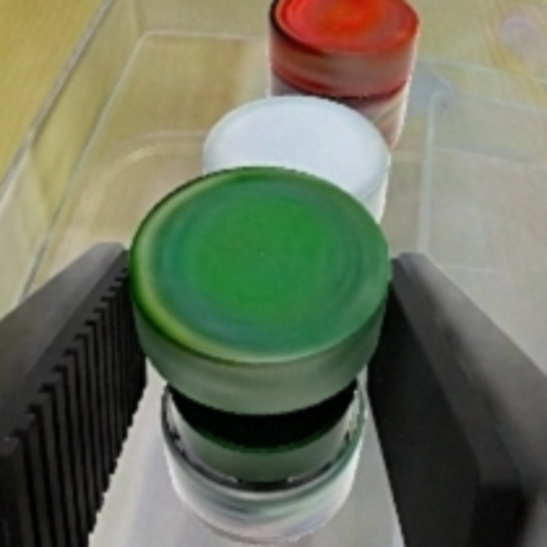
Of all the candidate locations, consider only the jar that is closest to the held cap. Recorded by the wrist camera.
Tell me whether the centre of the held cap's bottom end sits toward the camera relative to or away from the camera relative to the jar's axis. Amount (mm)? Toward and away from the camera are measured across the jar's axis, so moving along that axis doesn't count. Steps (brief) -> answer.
Lower end at (258, 309), jar at (262, 369)
Gap along the axis ≈ 11.1 mm
Pushed straight on, it lands at (259, 354)
Its miss has a component of 15.0 px away from the camera
Scale that way ≈ 5.64 px/mm
Offset = 15.0 / 5.64 = 2.7 mm
Answer: 2.7 mm away
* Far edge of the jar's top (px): (262, 294)
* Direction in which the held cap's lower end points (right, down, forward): [-0.03, 0.44, 0.90]
